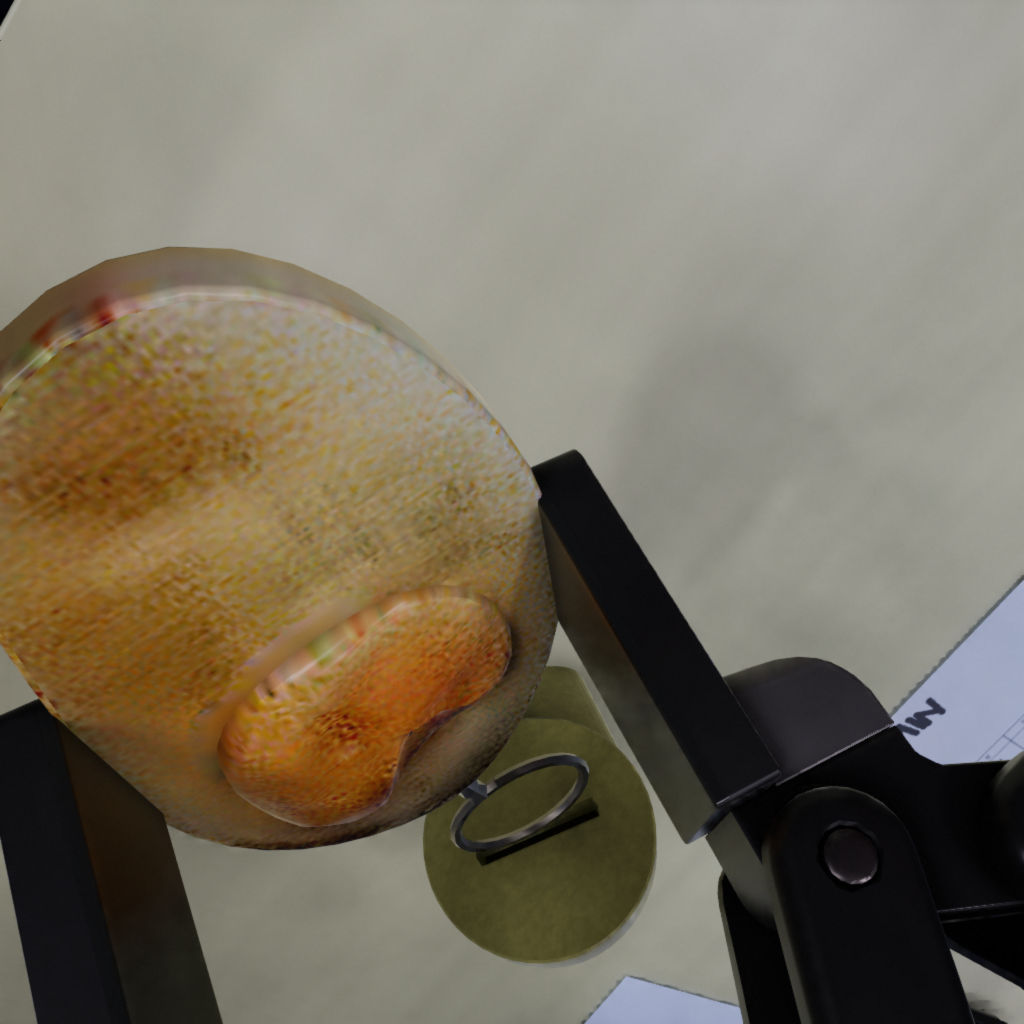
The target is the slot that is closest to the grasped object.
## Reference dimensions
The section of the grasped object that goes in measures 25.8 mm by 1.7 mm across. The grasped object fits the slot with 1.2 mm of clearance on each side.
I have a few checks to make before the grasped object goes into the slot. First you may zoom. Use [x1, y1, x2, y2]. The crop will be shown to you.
[150, 460, 670, 980]
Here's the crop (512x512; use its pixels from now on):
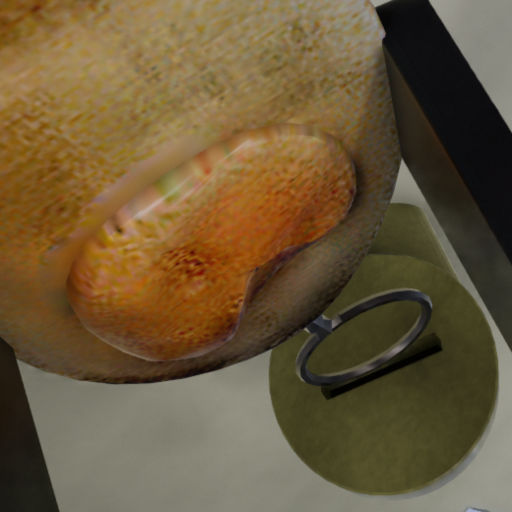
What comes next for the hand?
Tilt the grasped object's tail end 4° right and 7° down in the image, pivoting on its leading end. Roll it 6° clockwise, as seen from its tail end. Shift the grasped object 3.6 mm left and 5.8 mm up in the image. Then guide it straight in.
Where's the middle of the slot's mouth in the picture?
(381, 365)
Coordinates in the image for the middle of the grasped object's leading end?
(379, 363)
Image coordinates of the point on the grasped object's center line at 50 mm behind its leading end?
(312, 244)
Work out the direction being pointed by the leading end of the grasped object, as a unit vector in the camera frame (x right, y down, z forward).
[0.21, 0.60, 0.77]
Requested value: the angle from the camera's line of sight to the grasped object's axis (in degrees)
21°
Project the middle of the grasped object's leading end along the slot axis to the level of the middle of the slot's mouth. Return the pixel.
(398, 393)
